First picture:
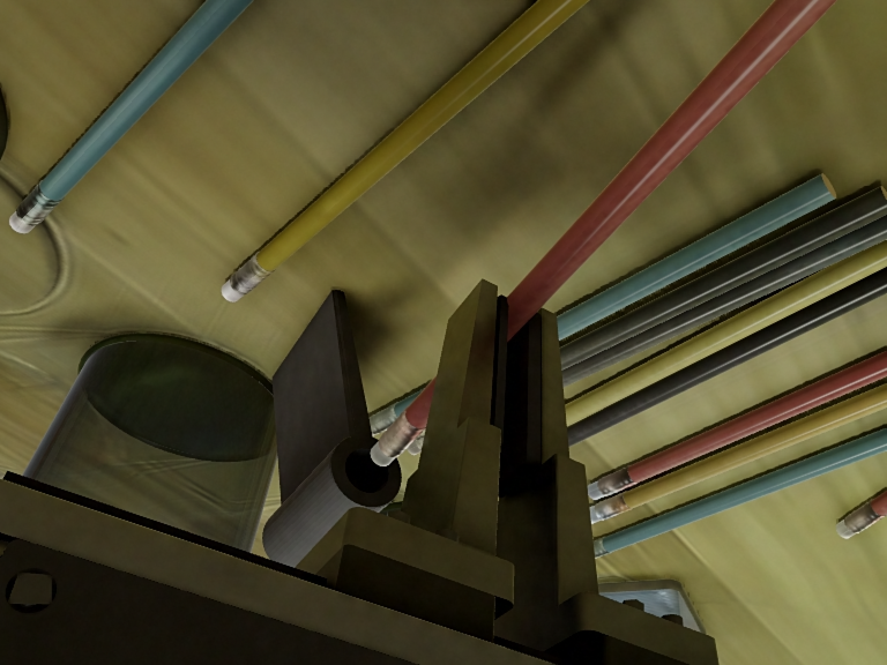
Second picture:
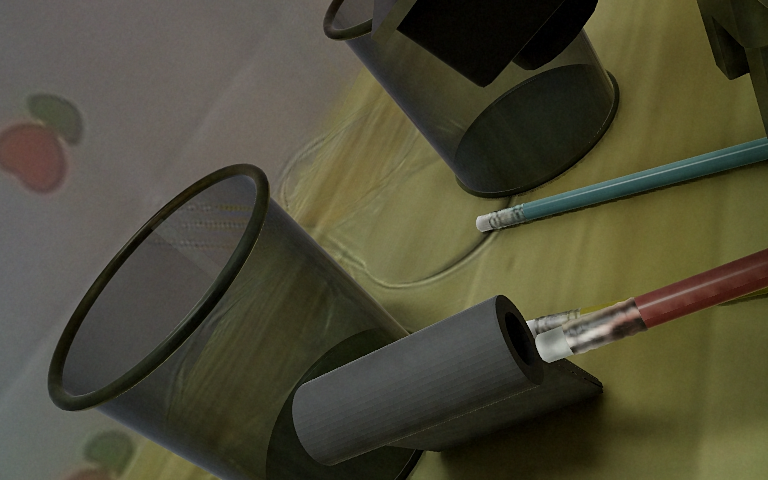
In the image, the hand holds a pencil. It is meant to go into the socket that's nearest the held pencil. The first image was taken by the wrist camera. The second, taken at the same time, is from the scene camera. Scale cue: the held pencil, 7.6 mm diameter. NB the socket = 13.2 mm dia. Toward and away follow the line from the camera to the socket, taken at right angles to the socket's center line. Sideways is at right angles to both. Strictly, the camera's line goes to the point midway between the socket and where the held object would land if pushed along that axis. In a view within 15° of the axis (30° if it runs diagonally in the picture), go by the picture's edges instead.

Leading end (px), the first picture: (379, 457)
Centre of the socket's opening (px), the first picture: (367, 470)
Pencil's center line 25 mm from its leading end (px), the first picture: (421, 412)
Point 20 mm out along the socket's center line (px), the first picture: (398, 440)
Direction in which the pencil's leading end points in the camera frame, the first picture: [-0.49, 0.57, 0.66]
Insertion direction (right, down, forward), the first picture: [-0.48, 0.52, 0.71]
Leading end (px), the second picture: (540, 349)
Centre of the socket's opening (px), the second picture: (520, 338)
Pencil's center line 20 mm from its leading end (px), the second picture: (627, 318)
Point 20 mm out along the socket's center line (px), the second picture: (603, 303)
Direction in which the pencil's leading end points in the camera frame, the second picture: [-0.84, 0.40, 0.36]
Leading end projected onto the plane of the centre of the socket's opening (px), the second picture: (529, 354)
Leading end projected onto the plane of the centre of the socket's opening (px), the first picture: (375, 460)
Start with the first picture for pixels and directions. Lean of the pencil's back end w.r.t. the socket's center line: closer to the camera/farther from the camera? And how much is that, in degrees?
3° farther
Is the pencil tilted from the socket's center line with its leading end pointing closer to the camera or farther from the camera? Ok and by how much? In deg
3° closer
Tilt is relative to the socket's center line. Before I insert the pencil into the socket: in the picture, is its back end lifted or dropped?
Lifted
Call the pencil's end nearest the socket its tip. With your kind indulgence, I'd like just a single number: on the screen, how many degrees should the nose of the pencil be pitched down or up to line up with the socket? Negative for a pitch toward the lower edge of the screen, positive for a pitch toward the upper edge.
+2°
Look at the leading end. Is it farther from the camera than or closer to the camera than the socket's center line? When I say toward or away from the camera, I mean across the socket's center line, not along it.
Farther
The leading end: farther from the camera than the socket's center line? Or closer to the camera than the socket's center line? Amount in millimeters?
4 mm farther
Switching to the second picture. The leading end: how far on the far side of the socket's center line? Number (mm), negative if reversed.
2
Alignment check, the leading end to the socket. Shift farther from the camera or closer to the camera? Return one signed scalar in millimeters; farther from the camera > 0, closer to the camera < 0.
-2
